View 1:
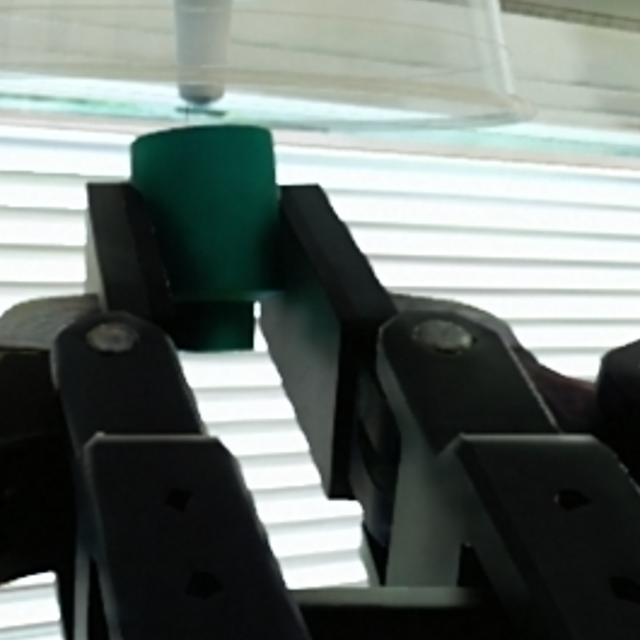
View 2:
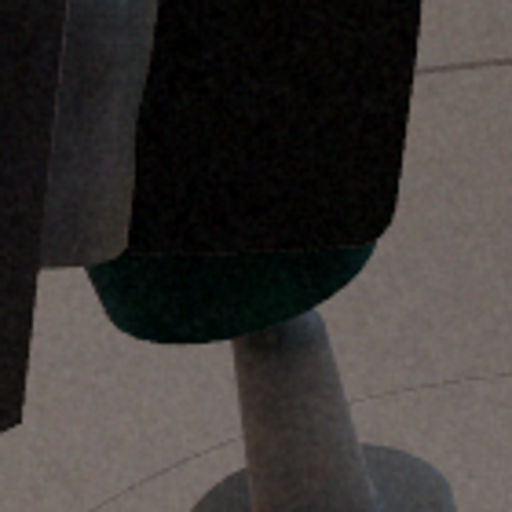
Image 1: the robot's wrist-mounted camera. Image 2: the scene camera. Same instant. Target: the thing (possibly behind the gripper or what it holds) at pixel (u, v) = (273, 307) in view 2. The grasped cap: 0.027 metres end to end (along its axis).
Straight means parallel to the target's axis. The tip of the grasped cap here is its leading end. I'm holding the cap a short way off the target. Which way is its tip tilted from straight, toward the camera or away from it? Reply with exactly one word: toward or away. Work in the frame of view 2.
away
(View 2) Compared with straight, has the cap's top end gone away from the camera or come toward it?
Toward
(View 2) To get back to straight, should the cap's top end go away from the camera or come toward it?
Away
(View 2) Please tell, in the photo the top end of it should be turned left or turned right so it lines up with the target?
right
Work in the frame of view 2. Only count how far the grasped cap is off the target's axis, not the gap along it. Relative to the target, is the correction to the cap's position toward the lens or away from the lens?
Away from the lens
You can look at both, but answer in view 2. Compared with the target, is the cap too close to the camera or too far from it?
Too close
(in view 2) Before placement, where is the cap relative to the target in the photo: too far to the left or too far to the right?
It's too far to the left.
